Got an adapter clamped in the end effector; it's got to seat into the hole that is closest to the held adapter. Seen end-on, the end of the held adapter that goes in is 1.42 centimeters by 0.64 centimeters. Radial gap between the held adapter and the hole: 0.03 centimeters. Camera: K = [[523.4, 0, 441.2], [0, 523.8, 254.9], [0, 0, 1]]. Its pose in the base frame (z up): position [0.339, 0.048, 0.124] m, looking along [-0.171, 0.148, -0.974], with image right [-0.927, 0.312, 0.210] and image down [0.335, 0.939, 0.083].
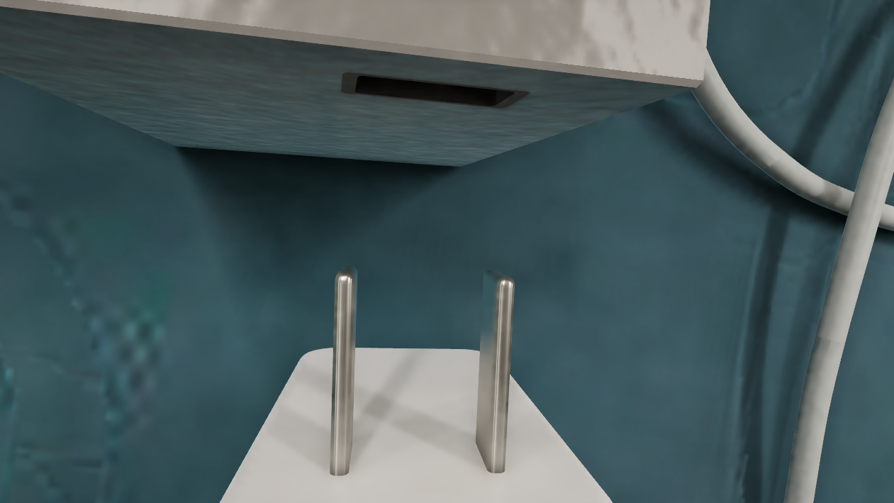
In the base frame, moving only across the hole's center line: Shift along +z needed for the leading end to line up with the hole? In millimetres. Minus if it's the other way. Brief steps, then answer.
Move right ≈ 0.0 mm, along [-0.91, 0.36, 0.18]
Move to the far side ≈ 9.0 mm, along [-0.17, 0.07, -0.98]
z: 0.0 × 0.18 + 9.0 × -0.98 = -8.8 mm
Answer: -8.8
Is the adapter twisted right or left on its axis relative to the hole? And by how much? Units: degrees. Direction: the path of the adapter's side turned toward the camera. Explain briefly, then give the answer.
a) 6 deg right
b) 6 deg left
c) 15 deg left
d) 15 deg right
Across its leading end, its midline runs from [337, 268] to [507, 273]
Matched to the hole, that would run from [337, 269] to [504, 272]
So it's rolled about 6° left
Answer: b
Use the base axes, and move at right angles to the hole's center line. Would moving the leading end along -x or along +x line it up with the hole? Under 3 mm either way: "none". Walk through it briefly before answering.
Move right ≈ 0.0 mm, along [-0.91, 0.36, 0.18]
Move to the far side ≈ 9.0 mm, along [-0.17, 0.07, -0.98]
x: 0.0 × -0.91 + 9.0 × -0.17 = -1.5 mm
Answer: none
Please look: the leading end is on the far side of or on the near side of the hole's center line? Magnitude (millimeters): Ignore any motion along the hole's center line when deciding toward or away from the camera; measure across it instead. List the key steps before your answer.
Leading end at [424, 271], hole at [432, 92]
Gap along the axis ≈ 16.7 mm
Pushed straight in, it lands at [434, 66]
Its miss has a component of 25.8 px to the near side
Scale that way ≈ 2.86 px/mm
Offset = 25.8 / 2.86 = 9.0 mm
Answer: Near side, 9.0 mm
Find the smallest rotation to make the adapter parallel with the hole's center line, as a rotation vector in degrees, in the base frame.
[0, 0, 0]
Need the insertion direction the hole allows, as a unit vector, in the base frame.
[-0.37, -0.93, 0.00]
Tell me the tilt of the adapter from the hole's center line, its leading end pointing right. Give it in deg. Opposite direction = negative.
-1
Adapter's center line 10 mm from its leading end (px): [419, 387]
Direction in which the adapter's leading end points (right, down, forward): [0.04, -1.00, -0.07]
